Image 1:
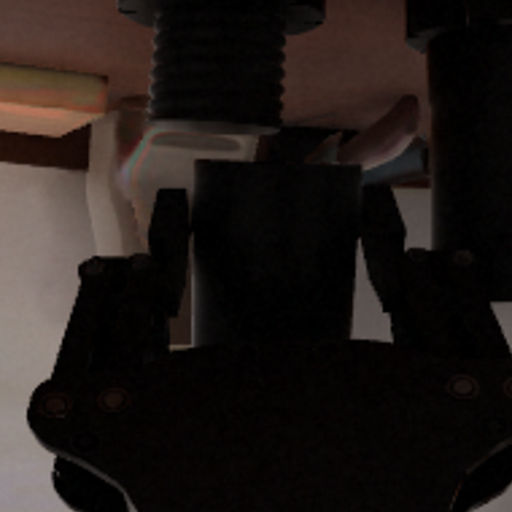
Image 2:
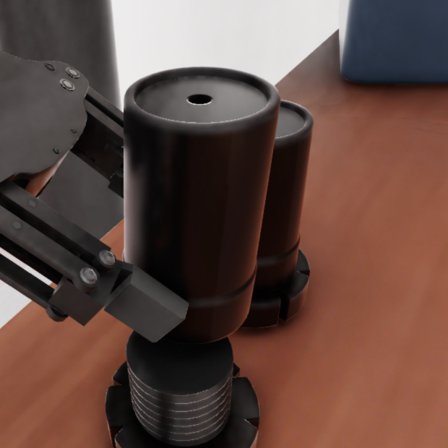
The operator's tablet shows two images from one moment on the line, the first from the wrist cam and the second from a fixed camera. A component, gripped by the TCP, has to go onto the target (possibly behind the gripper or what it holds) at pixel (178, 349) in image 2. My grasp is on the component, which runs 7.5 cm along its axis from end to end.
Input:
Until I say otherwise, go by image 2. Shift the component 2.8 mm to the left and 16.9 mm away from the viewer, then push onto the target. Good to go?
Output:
Not yet. That move goes the wrong way. Tilt the component's back end 3° to the left, pivoting on its leading end. Move the component 2.8 mm to the left and 16.9 mm toward the viewer. Then slide it straight on.
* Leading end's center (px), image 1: (278, 162)
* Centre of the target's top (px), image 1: (213, 128)
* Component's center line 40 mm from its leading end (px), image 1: (272, 314)
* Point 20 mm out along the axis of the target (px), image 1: (208, 205)
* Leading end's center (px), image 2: (185, 296)
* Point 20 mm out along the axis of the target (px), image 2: (176, 307)
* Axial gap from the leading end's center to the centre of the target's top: 8.0 mm
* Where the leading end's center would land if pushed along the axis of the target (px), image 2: (185, 311)
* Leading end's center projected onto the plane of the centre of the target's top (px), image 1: (279, 131)
